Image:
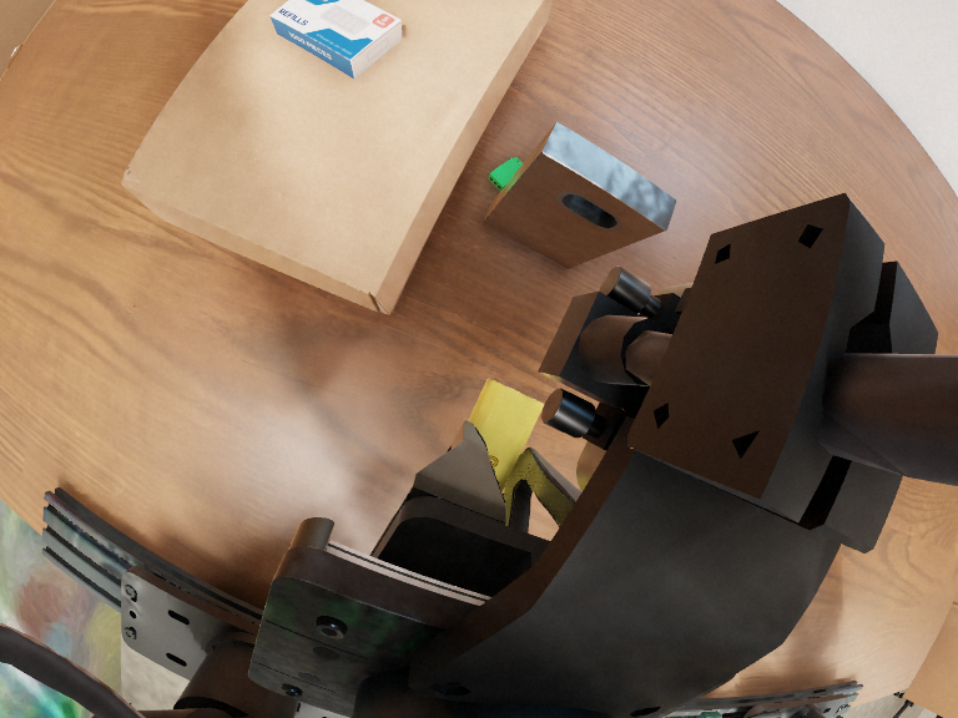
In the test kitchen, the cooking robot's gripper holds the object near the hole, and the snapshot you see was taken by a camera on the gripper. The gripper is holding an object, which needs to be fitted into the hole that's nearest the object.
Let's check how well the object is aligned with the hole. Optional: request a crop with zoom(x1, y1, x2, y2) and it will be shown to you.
zoom(260, 110, 660, 510)
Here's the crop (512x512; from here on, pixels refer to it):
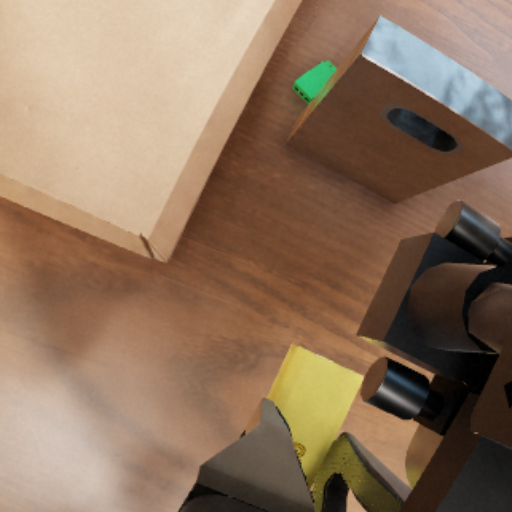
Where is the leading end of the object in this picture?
(328, 360)
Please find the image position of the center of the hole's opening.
(422, 130)
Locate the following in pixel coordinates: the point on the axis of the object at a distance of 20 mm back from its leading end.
(300, 419)
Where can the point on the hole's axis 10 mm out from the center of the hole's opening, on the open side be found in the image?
(412, 154)
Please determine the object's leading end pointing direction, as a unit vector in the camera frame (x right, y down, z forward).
[0.42, -0.90, 0.05]
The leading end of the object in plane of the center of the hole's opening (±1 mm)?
No
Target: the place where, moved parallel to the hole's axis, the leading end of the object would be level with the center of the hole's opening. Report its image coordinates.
(431, 123)
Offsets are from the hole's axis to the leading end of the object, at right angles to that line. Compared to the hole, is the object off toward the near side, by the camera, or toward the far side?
Toward the near side, 8.0 mm.
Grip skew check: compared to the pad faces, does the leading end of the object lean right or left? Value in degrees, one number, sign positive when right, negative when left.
0
